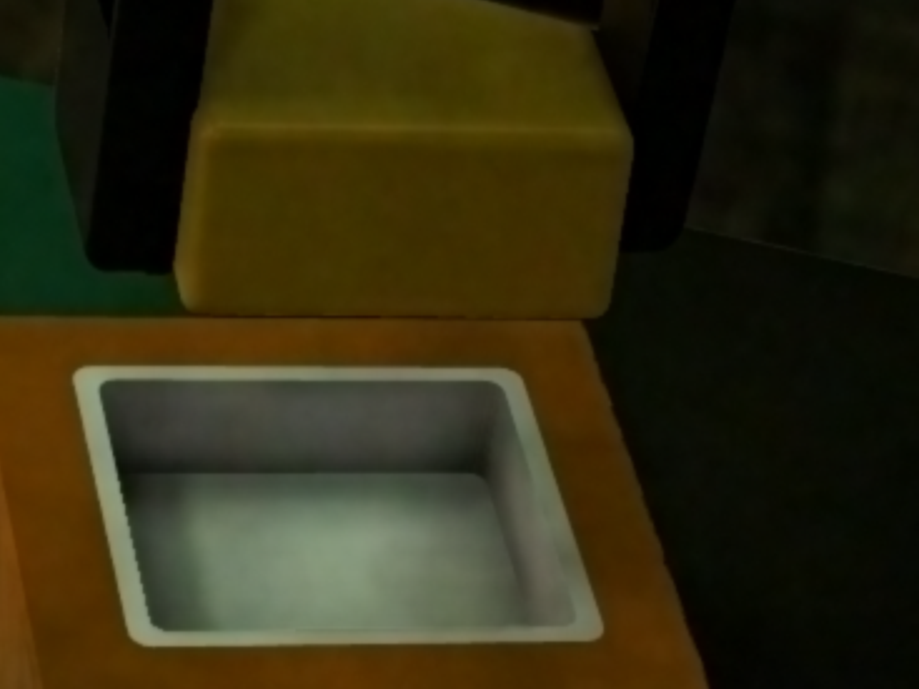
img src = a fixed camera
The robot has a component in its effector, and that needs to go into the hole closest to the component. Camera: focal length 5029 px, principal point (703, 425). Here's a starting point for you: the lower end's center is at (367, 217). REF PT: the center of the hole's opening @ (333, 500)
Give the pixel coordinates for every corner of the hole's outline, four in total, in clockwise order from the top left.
(96, 379), (500, 380), (580, 626), (152, 631)
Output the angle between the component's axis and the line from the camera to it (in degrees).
60°
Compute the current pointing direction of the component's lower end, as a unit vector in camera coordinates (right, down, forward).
[-0.14, 0.83, 0.53]
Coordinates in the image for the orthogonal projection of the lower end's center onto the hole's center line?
(379, 231)
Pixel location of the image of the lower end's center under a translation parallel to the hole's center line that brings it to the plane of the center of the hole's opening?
(322, 487)
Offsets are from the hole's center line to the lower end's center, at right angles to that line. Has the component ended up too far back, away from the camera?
Yes
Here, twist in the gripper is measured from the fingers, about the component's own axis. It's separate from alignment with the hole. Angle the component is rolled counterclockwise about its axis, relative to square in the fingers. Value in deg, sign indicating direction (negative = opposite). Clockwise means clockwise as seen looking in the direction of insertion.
-1
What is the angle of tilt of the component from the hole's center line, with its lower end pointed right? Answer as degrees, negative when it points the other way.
+2
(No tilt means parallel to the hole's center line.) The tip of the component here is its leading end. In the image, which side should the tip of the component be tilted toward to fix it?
Left
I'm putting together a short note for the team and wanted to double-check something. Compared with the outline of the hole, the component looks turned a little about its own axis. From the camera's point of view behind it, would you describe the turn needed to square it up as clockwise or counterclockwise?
Counterclockwise
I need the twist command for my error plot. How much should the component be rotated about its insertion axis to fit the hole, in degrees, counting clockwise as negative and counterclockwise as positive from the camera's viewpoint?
2°
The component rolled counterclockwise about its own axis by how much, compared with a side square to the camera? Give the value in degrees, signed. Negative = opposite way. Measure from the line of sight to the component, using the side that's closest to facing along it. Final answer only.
+12
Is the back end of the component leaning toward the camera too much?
No
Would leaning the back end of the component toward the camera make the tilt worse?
No
